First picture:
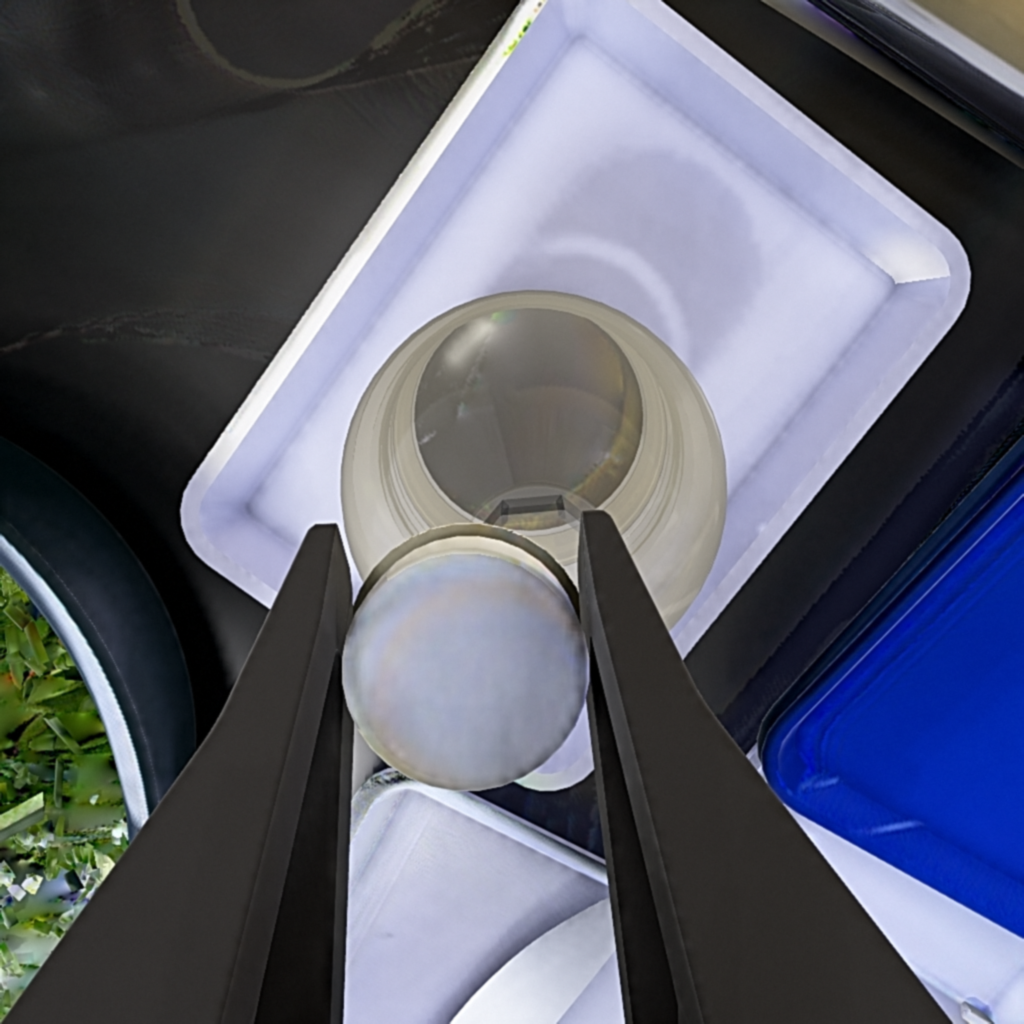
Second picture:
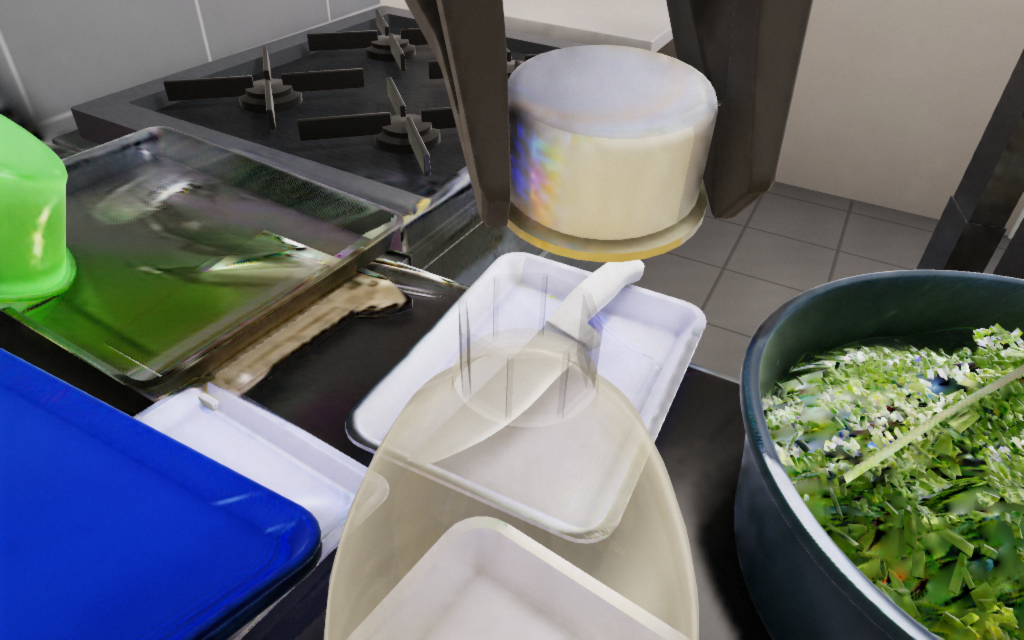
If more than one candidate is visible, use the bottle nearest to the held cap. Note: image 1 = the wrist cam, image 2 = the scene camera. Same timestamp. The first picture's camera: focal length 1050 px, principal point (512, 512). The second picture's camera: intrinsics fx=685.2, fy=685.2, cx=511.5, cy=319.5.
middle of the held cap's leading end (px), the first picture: (469, 643)
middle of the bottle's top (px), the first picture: (539, 588)
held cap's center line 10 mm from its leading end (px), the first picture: (467, 658)
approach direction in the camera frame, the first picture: [0.01, -0.18, 0.98]
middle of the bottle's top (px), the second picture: (529, 312)
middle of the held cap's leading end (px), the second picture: (598, 195)
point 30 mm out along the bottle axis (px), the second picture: (539, 148)
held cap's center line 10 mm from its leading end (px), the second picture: (604, 137)
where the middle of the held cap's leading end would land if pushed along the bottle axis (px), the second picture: (585, 305)
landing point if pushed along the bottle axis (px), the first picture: (475, 601)
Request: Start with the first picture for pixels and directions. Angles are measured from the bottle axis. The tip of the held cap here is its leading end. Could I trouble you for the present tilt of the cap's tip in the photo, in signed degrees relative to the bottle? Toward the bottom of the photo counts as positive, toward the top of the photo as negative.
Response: +6°
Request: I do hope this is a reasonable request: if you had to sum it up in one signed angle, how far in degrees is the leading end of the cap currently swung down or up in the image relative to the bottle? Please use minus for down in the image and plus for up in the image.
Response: -6°
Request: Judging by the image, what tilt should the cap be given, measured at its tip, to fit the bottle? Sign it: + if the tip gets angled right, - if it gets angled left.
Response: 2°
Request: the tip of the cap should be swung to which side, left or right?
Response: right
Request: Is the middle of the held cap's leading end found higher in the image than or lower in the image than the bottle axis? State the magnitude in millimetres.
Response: 2 mm lower
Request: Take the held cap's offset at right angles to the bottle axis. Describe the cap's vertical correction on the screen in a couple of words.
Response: Move it up
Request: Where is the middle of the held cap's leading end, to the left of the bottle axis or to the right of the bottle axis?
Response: left
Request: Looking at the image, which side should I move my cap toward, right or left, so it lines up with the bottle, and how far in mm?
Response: Right, 10 mm
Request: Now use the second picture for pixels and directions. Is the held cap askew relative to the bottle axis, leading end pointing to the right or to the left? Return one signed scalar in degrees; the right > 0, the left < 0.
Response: 1
